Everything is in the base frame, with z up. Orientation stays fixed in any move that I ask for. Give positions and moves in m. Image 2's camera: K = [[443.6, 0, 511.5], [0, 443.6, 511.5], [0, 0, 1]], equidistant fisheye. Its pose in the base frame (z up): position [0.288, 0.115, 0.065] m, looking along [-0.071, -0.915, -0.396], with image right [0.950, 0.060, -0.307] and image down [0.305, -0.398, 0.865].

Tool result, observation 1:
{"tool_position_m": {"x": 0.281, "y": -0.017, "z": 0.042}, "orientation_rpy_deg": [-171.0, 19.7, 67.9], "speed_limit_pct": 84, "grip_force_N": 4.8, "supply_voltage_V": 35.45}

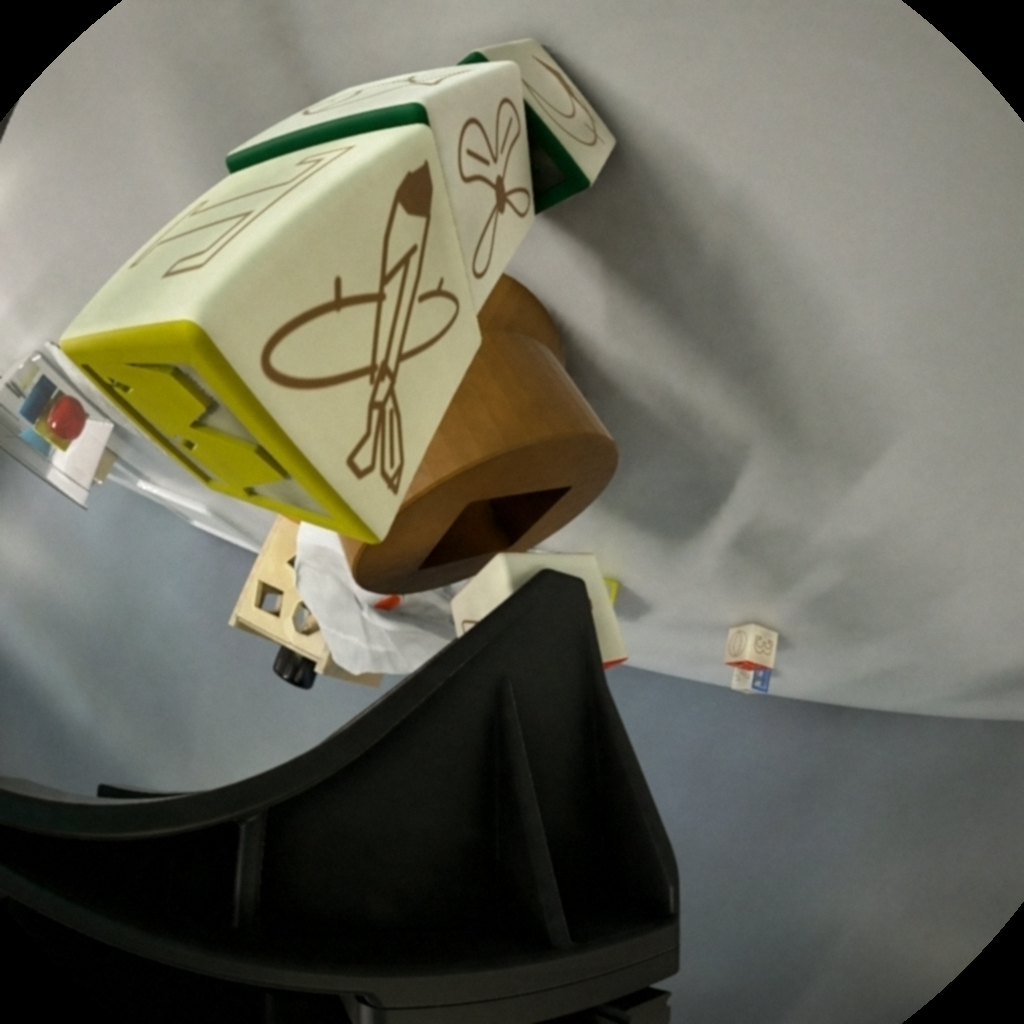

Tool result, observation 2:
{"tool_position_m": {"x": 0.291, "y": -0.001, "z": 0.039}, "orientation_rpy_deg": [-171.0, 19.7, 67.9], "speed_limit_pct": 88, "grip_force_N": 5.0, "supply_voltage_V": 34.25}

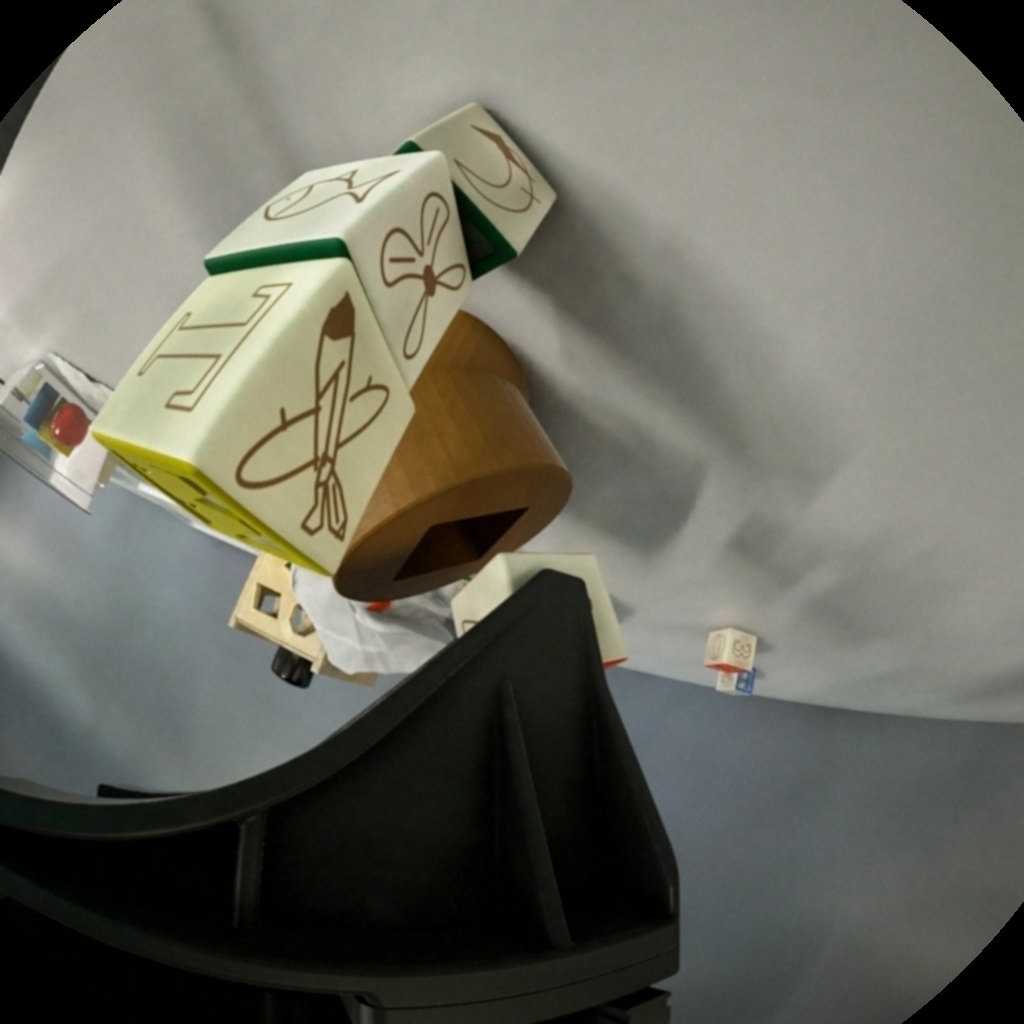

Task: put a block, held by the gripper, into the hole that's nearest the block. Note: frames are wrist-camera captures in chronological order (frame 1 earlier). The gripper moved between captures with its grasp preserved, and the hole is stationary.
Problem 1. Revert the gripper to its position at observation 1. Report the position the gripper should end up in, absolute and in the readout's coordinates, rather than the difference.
{"x": 0.281, "y": -0.017, "z": 0.042}

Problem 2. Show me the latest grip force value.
5.0 N

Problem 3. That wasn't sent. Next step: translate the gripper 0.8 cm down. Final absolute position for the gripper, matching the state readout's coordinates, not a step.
{"x": 0.291, "y": -0.001, "z": 0.031}
